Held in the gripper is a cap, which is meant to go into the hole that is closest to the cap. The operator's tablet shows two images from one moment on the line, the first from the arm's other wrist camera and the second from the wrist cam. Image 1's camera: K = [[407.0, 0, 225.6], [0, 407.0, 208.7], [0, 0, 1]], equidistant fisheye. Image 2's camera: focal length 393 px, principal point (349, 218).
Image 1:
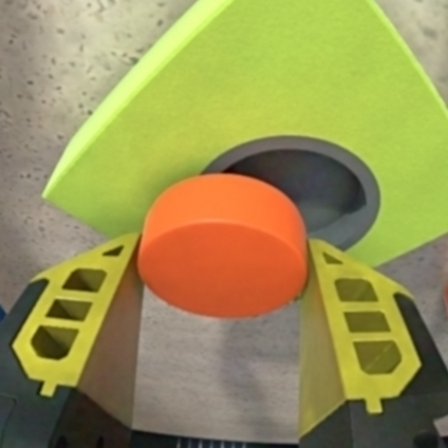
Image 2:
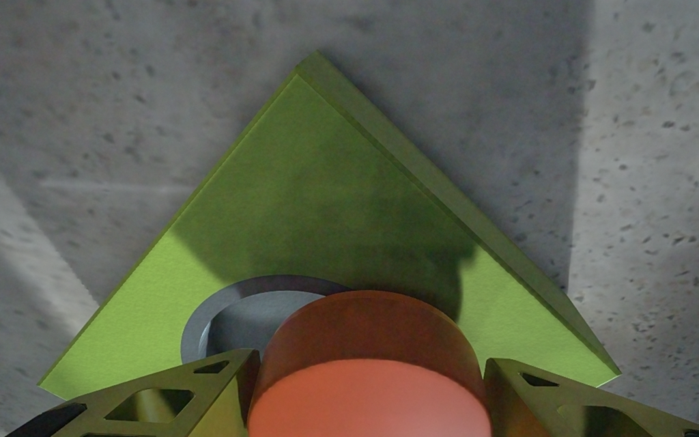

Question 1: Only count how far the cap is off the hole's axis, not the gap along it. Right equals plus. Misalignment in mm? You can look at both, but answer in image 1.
-19.3 mm

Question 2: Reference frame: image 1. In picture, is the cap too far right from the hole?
No

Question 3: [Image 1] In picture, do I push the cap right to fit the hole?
Yes

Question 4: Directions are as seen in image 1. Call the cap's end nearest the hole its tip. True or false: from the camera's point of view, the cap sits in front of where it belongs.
False

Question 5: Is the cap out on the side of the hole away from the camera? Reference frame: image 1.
Yes

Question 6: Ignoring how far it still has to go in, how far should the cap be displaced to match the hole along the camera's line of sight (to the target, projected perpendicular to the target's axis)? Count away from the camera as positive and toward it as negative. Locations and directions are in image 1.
-5.1 mm
